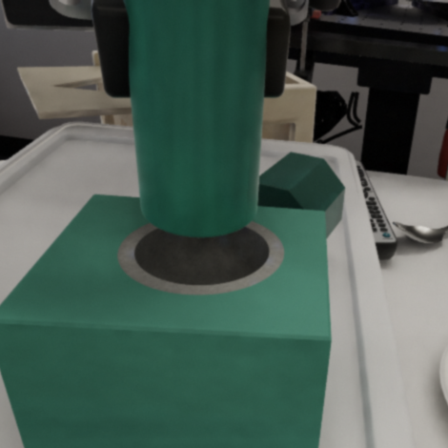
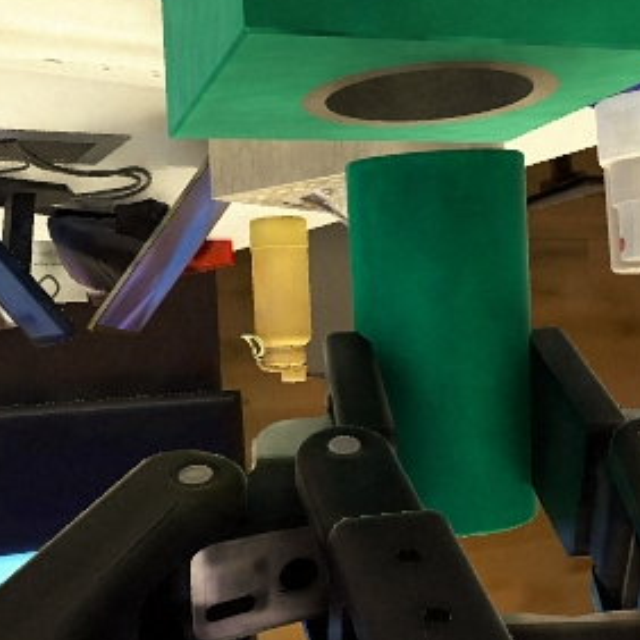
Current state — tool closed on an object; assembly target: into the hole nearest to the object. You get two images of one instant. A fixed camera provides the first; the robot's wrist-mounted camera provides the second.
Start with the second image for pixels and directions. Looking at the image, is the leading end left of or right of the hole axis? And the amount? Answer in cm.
right, 0.03 cm
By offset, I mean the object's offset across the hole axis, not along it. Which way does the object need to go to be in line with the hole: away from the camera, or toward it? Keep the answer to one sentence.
It needs to go away from the camera.
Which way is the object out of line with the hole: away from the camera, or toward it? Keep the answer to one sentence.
It is out of line toward the camera.
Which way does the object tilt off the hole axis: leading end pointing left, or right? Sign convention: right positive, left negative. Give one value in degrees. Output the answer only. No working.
0
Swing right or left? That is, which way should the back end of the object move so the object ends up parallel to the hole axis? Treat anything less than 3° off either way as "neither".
neither
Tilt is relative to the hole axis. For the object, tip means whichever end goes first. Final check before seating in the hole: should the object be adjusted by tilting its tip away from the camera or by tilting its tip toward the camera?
It should be adjusted by tilting its tip 6° away from the camera.
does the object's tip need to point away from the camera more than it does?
yes
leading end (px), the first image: (200, 207)
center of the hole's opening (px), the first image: (203, 249)
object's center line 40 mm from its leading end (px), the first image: (197, 46)
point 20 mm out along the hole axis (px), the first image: (201, 178)
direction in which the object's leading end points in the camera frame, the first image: [-0.14, 0.79, 0.60]
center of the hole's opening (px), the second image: (428, 97)
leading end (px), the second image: (433, 158)
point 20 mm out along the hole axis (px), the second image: (434, 216)
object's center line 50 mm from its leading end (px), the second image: (447, 456)
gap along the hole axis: 1.08 cm
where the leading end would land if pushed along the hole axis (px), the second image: (430, 92)
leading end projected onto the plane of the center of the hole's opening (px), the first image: (201, 243)
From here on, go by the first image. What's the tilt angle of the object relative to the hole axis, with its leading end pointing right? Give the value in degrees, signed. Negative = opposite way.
-1
